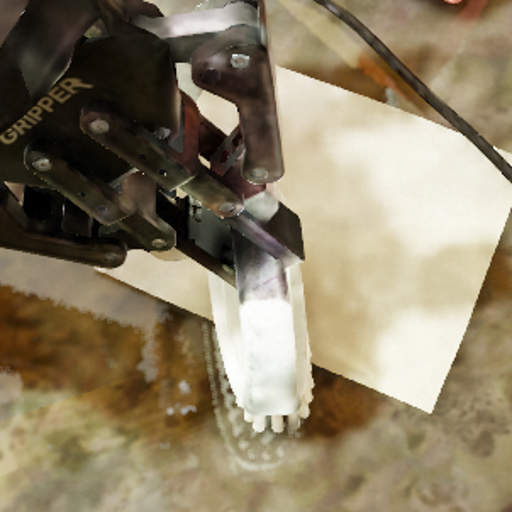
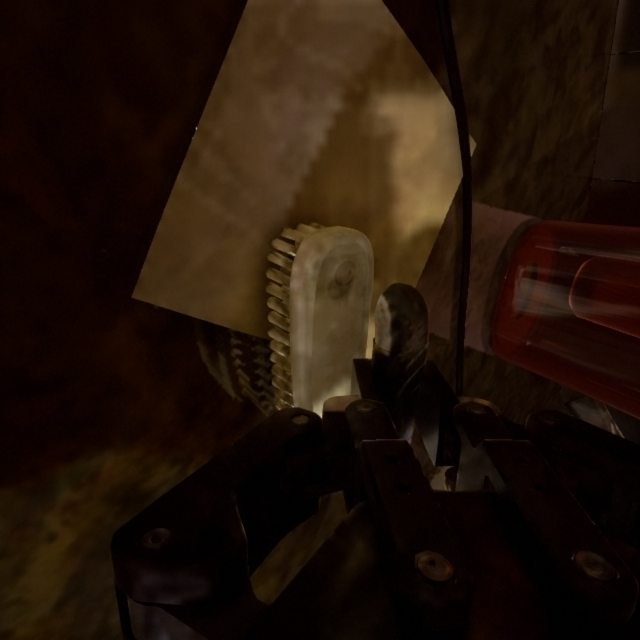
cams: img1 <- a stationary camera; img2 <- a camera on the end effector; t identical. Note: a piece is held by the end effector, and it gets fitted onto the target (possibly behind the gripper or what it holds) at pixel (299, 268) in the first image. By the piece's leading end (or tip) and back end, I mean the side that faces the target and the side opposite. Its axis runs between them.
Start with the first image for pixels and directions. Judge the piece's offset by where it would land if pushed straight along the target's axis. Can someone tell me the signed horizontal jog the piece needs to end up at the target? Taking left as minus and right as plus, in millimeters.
+12.6 mm

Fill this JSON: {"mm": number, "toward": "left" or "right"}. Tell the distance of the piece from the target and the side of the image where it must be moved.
{"mm": 12.6, "toward": "right"}

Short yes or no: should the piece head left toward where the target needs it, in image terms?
No

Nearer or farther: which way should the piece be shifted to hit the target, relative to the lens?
Farther

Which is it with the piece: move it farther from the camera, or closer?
Move it farther from the camera, 30.5 mm.

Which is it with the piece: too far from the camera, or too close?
Too close to the camera, 30.5 mm.
